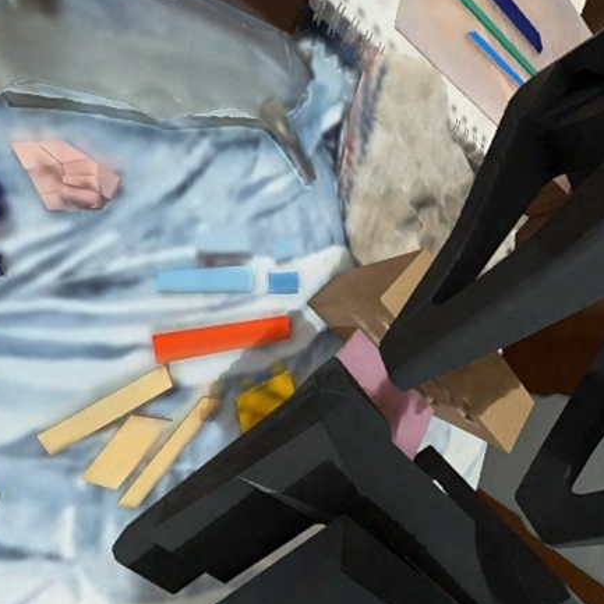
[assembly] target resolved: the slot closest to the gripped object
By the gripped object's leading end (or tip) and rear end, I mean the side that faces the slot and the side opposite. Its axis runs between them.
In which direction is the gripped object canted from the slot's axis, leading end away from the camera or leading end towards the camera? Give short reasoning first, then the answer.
If it were straight, the gripped object would be seen about 77° from end-on
It's seen about 63° from end-on
Its rear end leans 77 - 63 = 14° towards the camera, so its leading end points away from the camera
Answer: away

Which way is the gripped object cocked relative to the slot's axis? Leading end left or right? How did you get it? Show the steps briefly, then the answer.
Leading end at (396, 371)
20 mm back along its center line: (379, 401)
If it were straight, that would be at (374, 400)
The difference has a component of 4.0 px right
At about 1.91 px/mm, that's 4.0 / 1.91 = 2.1 mm
Its rear end leans asin(2.1 / 20) = 6° that way, so its leading end points left
Answer: left

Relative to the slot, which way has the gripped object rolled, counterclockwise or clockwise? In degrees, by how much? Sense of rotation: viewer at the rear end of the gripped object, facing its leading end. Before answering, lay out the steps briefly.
Across its leading end, its midline runs from (357, 329) to (432, 409)
Matched to the slot, that would run from (360, 328) to (428, 409)
So it's rolled about 5° counterclockwise
Answer: 5° counterclockwise
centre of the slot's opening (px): (400, 366)
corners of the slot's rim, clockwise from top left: (355, 319), (362, 320), (440, 407), (431, 403)
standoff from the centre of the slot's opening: 3.1 mm
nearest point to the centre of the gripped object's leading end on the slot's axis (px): (396, 370)
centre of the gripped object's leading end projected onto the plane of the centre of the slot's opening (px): (400, 367)
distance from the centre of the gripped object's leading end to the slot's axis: 1.6 mm
